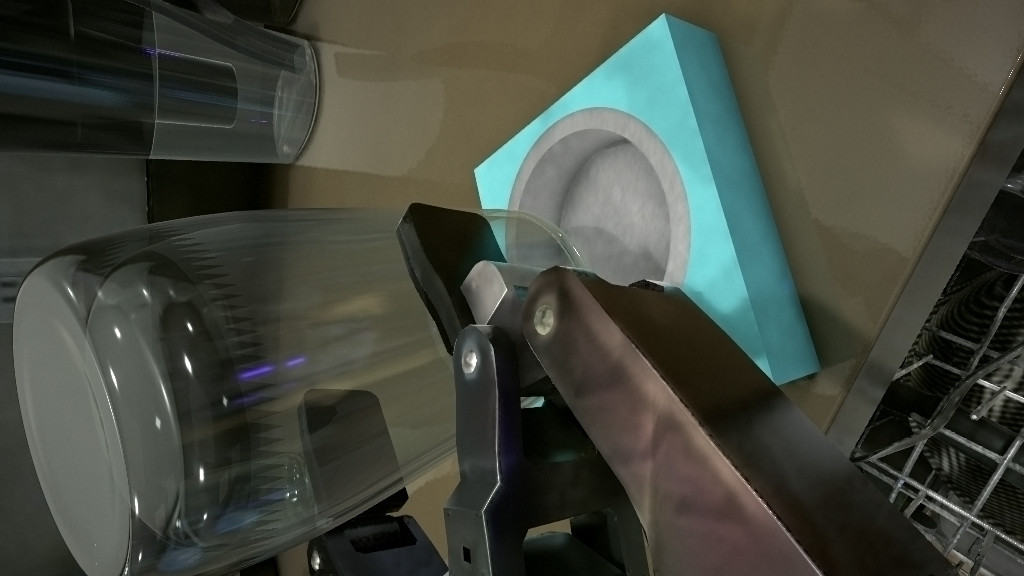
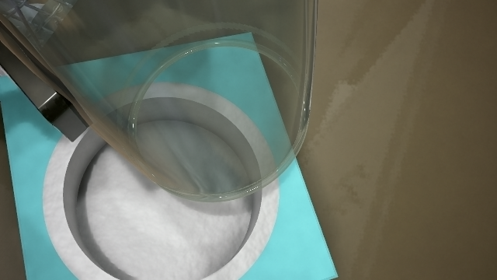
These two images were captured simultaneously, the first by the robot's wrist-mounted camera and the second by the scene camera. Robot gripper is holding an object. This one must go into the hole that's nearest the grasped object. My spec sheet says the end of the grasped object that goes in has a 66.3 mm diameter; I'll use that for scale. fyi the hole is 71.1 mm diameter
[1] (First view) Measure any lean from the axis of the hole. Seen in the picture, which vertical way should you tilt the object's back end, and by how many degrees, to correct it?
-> Up, 5°
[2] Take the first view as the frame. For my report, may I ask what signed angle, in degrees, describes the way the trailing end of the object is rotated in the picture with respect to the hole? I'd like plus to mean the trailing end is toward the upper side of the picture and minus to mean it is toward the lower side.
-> -5°
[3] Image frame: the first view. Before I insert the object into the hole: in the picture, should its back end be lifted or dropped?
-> Lifted
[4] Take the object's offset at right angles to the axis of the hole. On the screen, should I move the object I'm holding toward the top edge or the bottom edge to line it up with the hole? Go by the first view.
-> top
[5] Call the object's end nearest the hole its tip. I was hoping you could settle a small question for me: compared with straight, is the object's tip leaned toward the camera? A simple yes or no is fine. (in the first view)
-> No
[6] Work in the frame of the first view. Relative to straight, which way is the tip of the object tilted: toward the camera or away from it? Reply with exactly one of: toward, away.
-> away
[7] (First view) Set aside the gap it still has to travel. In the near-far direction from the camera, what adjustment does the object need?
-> Move it nearer the camera.
